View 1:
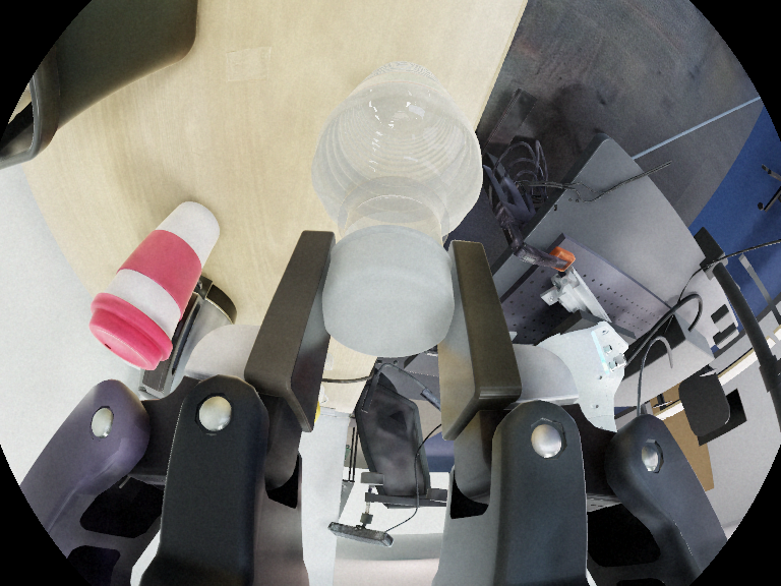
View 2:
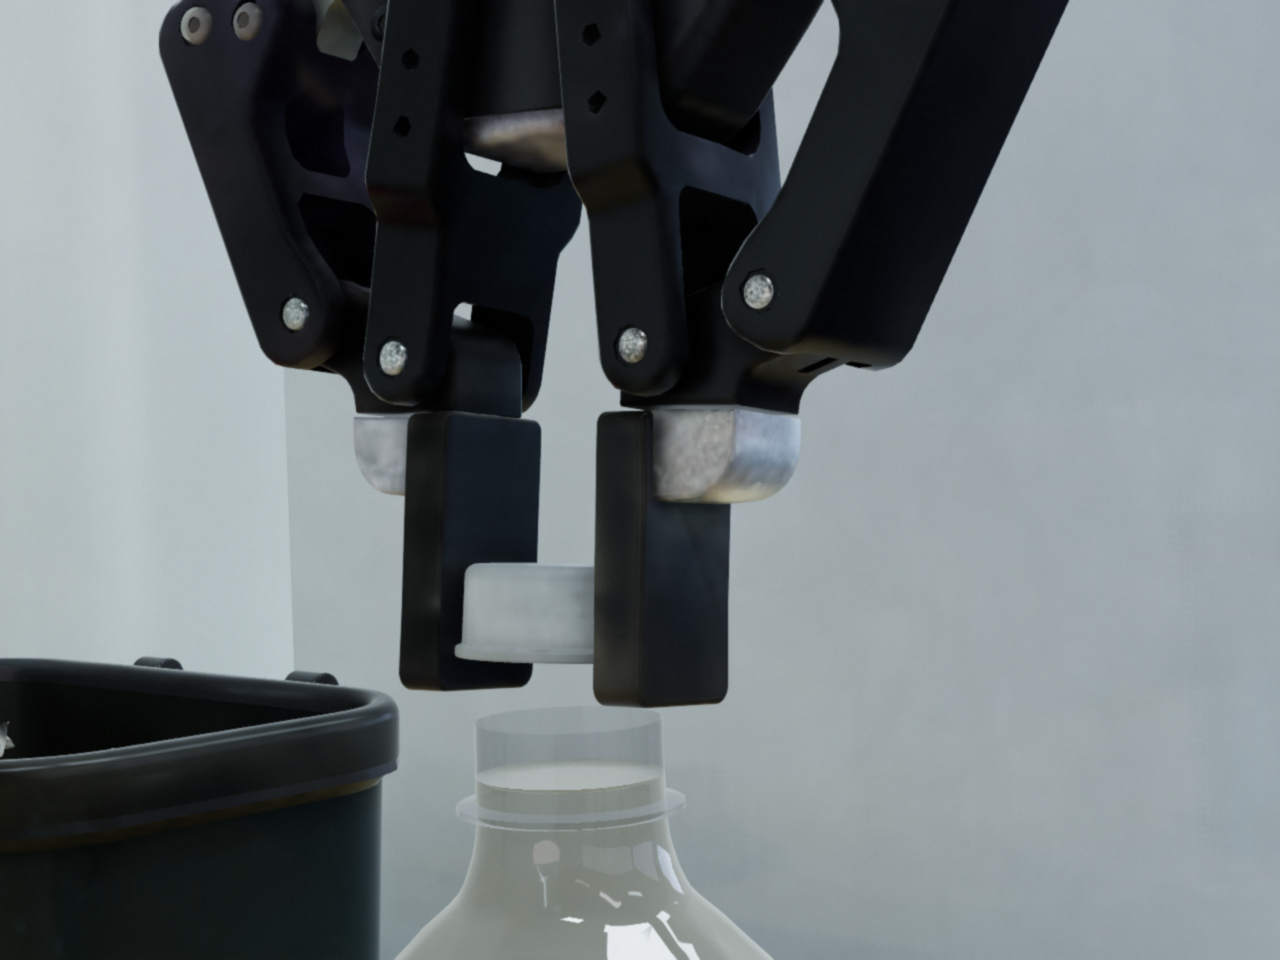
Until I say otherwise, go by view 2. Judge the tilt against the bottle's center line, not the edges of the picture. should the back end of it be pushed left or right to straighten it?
left
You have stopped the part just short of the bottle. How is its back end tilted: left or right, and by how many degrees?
Right, 3°
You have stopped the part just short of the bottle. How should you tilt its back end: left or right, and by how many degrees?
Left, 3°
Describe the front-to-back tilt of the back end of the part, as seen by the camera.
Leaning away from the camera
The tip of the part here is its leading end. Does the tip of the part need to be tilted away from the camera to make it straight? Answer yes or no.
yes
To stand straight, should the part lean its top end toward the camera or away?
toward
